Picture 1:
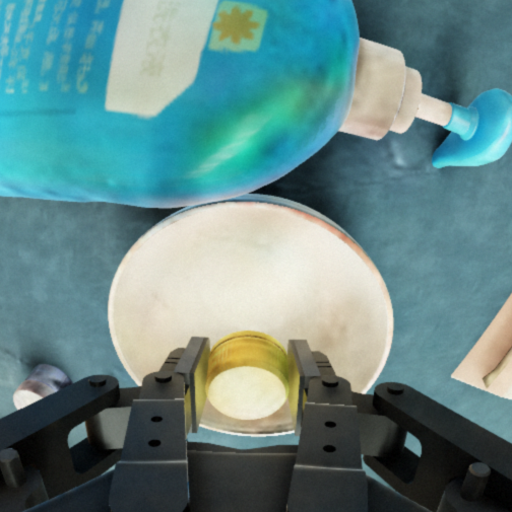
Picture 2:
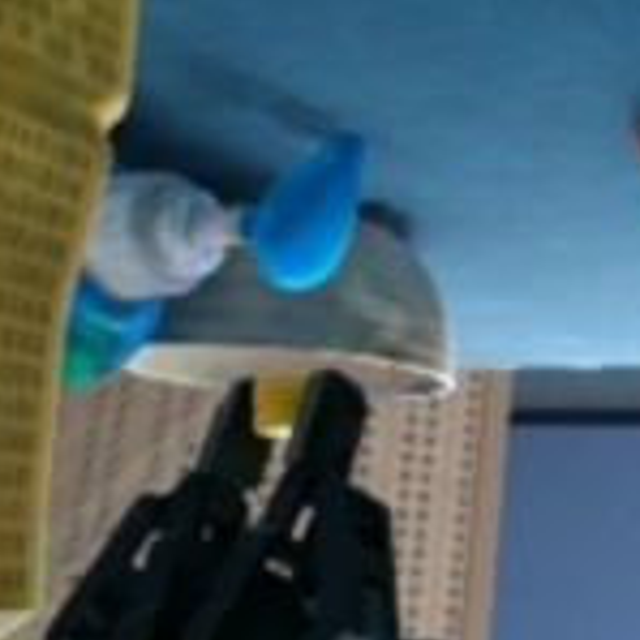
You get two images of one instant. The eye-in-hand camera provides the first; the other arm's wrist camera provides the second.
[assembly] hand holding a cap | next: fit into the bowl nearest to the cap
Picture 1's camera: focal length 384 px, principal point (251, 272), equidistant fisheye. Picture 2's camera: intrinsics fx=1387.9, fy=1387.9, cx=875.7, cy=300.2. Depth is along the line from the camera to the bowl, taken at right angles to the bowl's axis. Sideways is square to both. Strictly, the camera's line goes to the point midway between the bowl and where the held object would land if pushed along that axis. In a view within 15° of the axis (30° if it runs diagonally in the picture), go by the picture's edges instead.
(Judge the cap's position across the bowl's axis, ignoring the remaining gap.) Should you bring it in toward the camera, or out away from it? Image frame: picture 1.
In toward the camera
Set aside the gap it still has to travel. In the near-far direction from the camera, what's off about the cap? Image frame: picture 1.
It's too far from the camera.
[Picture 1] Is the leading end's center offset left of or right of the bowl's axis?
Right
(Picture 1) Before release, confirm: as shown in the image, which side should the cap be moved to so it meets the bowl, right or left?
Left
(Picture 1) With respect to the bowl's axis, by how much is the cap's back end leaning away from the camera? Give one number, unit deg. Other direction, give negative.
0
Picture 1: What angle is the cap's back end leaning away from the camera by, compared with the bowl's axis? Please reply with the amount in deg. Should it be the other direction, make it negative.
0
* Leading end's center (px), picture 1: (248, 361)
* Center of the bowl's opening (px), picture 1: (246, 345)
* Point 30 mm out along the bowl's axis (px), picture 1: (238, 399)
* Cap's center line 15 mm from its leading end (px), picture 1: (247, 387)
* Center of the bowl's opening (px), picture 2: (285, 375)
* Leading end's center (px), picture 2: (302, 382)
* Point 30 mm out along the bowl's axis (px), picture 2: (275, 458)
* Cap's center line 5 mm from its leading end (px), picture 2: (301, 395)
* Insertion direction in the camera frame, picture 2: [0.03, -0.98, 0.22]
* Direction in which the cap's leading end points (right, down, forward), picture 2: [-0.04, -0.97, 0.24]
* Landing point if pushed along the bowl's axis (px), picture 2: (303, 378)
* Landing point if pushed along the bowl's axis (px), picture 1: (248, 359)
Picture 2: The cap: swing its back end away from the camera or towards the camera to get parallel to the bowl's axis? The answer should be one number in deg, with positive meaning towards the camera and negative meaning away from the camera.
-3
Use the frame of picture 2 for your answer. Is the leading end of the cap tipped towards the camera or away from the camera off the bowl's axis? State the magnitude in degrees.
Away, 3°
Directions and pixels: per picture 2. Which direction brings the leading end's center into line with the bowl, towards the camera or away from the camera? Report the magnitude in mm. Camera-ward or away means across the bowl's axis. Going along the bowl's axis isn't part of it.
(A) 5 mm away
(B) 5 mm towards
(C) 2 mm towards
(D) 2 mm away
B
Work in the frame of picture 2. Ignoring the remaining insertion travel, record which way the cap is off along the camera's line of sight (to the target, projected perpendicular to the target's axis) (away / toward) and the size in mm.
Away, 5 mm
